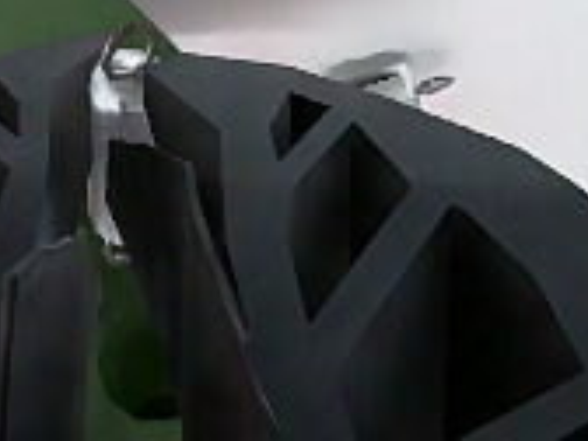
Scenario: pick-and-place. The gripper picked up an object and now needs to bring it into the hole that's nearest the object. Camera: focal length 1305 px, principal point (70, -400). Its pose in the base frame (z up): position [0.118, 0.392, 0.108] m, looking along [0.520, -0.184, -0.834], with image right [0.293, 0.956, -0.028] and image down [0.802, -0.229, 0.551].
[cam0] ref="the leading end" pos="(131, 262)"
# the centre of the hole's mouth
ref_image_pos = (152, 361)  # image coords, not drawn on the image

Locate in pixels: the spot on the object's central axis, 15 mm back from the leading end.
(130, 131)
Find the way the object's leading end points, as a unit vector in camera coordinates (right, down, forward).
[0.02, 0.93, 0.36]
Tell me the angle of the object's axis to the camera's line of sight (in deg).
42.2
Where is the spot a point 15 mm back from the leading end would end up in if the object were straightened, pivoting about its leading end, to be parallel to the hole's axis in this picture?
(113, 163)
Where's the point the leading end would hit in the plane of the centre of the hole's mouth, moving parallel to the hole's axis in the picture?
(133, 276)
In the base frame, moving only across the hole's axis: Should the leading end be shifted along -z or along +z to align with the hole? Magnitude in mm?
7.5 mm +z
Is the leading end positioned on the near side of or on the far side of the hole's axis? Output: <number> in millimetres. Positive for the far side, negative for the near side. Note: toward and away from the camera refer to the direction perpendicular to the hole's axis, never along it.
7.7
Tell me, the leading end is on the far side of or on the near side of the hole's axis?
far side
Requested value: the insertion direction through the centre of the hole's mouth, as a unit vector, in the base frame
[0.99, -0.17, 0.00]
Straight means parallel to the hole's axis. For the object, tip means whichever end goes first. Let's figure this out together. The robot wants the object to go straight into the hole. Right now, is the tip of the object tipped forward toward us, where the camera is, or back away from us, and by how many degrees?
Forward toward us, 11.5 degrees.
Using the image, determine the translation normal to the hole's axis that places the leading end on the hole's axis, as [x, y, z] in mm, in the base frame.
[0.3, 1.5, 7.5]
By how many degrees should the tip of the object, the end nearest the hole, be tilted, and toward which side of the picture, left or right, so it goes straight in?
7.6° to the right
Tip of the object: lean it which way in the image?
Right
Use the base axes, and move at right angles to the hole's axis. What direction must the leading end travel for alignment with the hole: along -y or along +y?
+y
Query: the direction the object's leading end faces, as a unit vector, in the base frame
[0.94, -0.26, 0.22]
